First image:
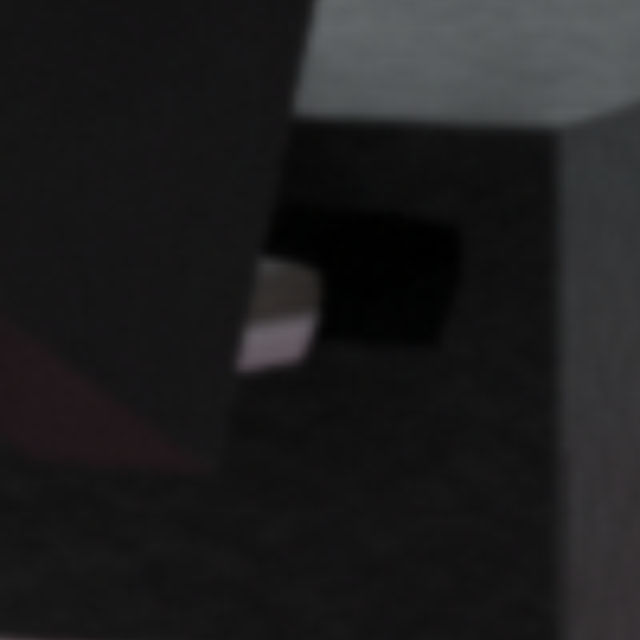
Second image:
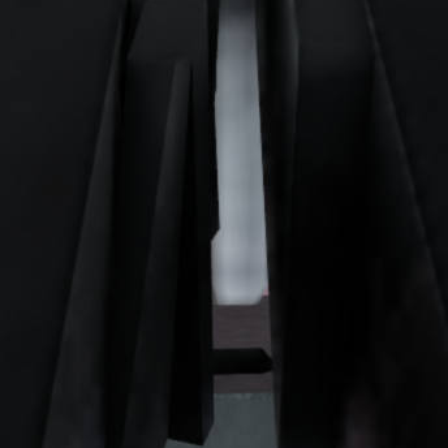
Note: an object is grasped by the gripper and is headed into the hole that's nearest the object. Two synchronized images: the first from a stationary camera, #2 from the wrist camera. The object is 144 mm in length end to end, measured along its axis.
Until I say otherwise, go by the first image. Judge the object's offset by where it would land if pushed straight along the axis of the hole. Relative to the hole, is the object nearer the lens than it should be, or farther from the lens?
Farther
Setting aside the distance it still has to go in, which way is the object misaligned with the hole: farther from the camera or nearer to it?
Farther
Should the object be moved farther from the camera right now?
No
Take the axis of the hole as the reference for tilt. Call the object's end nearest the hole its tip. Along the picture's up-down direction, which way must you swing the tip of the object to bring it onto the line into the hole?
Upward
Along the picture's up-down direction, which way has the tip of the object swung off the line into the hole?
Downward
